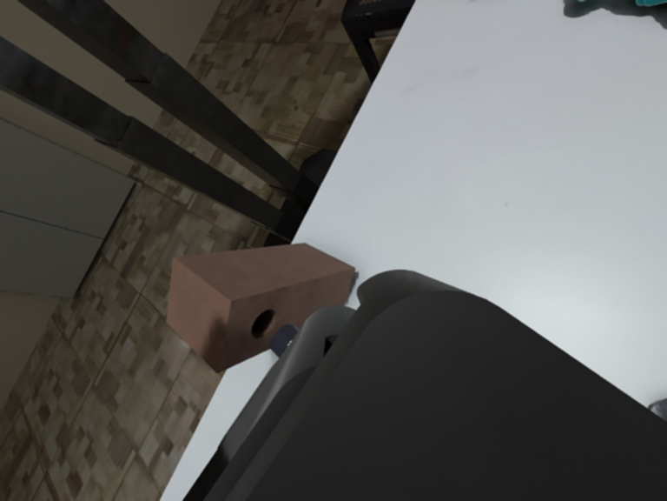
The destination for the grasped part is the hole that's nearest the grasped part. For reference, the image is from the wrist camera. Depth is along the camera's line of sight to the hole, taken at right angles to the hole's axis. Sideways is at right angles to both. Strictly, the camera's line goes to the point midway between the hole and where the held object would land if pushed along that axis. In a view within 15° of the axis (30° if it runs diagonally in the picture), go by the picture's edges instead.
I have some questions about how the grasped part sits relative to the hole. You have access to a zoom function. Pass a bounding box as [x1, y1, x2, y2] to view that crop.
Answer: [220, 280, 320, 380]
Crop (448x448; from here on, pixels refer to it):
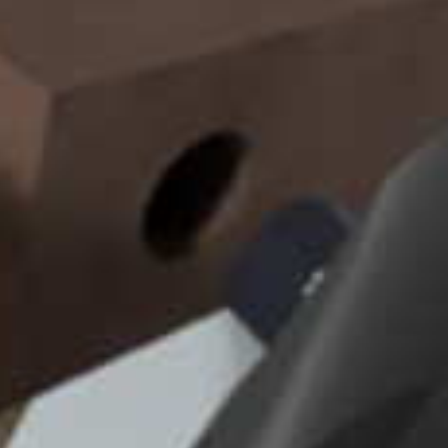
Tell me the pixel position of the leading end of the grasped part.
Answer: (275, 249)
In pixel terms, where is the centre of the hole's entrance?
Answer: (201, 195)
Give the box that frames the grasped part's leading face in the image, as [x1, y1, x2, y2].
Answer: [217, 191, 330, 307]
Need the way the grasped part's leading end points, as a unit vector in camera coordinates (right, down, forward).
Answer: [-0.71, -0.51, 0.48]
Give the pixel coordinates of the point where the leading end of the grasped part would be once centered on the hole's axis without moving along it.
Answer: (272, 249)
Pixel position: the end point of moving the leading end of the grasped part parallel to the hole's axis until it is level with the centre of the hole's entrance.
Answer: (204, 195)
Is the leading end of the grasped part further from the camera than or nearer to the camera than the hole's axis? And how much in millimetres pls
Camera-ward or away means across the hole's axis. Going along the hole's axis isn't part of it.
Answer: Further, 0.4 mm
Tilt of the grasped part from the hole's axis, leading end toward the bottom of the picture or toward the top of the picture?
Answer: Up
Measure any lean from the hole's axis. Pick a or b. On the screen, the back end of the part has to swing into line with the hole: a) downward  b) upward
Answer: b
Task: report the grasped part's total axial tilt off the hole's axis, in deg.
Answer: 8.8°
